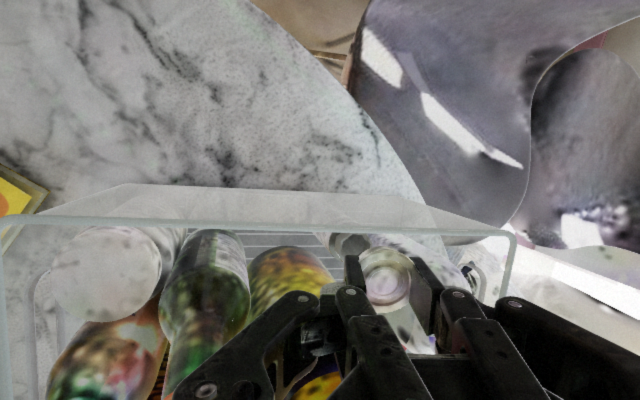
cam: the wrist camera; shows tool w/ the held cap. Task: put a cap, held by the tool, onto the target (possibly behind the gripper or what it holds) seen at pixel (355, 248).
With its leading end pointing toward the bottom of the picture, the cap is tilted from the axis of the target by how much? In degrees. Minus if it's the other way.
-8
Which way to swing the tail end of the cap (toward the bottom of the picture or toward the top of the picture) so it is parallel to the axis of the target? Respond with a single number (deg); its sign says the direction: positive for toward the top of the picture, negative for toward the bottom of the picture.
+8
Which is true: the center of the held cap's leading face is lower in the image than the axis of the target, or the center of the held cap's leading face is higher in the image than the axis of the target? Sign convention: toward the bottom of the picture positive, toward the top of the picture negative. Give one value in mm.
-0.9
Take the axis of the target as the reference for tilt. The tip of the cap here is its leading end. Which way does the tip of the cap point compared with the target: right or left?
Right
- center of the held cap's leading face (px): [379, 269]
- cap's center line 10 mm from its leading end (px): [383, 280]
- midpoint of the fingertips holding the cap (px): [380, 272]
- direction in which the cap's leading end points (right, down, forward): [0.00, -0.32, 0.95]
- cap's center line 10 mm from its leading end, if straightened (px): [388, 277]
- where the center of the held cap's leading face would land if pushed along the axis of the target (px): [354, 247]
